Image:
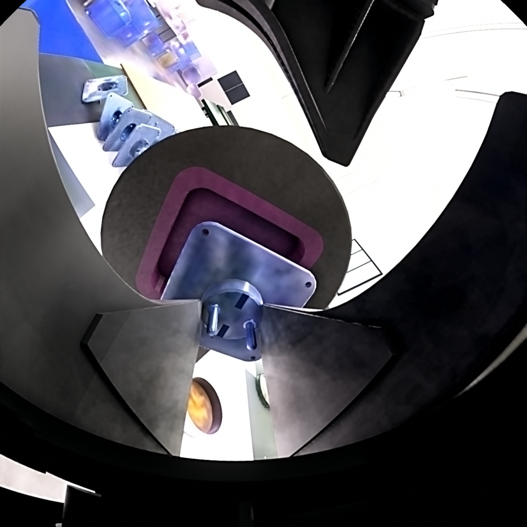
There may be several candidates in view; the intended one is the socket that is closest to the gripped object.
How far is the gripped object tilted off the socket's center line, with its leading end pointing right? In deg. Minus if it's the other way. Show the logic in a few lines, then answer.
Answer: Leading end at (231, 302)
20 mm back along its center line: (232, 327)
If it were straight, that would be at (231, 332)
The difference has a component of 0.5 px right
At about 2.32 px/mm, that's 0.5 / 2.32 = 0.2 mm
Its back end leans asin(0.2 / 20) = 1° that way, so its leading end points left
So: -1

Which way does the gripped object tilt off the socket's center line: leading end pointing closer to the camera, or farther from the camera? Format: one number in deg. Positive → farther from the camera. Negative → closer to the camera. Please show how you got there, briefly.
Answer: If it were straight, the gripped object would be seen about 41° from end-on
It's seen about 33° from end-on
Its back end leans 41 - 33 = 8° closer to the camera, so its leading end points farther from the camera
So: 8

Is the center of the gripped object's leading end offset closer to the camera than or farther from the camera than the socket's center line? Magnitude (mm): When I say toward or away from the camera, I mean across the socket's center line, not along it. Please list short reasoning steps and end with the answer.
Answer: Leading end at (231, 302), socket at (223, 267)
Gap along the axis ≈ 16.6 mm
Pushed straight in, it lands at (232, 282)
Its miss has a component of 14.7 px farther from the camera
Scale that way ≈ 1.53 px/mm
Offset = 14.7 / 1.53 = 9.6 mm
So: 9.6 mm farther
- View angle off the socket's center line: 33 degrees
